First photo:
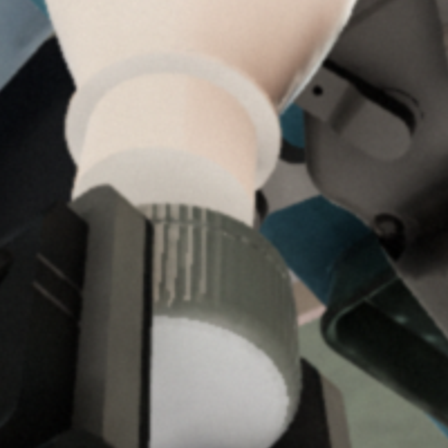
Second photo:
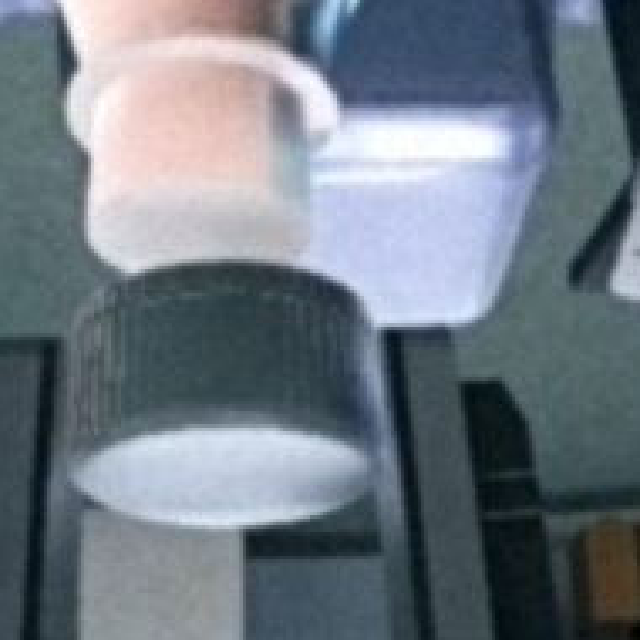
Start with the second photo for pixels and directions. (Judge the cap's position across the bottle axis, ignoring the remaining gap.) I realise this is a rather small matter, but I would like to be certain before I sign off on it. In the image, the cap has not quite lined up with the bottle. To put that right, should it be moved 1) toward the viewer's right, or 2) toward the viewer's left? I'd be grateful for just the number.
2
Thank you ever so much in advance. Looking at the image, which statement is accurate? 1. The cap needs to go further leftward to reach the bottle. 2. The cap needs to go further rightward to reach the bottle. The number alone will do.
1
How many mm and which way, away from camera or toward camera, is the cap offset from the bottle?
0.7 mm toward the camera.
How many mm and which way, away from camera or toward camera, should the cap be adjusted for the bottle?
0.7 mm away from the camera.
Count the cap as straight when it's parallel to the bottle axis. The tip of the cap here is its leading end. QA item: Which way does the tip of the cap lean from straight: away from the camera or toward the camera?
The tip leans 3° away from the camera.
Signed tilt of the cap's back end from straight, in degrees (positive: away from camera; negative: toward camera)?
-3°
